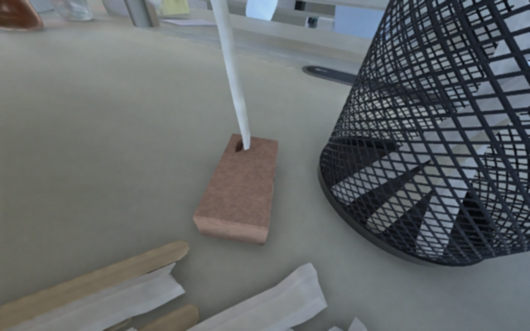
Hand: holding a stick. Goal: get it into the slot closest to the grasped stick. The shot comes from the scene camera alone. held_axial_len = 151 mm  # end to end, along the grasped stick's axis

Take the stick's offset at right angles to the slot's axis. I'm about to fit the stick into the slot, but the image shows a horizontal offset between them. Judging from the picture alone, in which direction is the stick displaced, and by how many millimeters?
Right, 4.3 mm.
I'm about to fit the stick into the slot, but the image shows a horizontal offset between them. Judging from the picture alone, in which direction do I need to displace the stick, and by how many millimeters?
Left, 4.3 mm.
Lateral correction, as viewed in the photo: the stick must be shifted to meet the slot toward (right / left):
Left
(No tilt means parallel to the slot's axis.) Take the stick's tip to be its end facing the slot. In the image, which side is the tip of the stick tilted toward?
Right
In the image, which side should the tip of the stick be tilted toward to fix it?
Left
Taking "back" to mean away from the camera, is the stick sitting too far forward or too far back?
too far forward
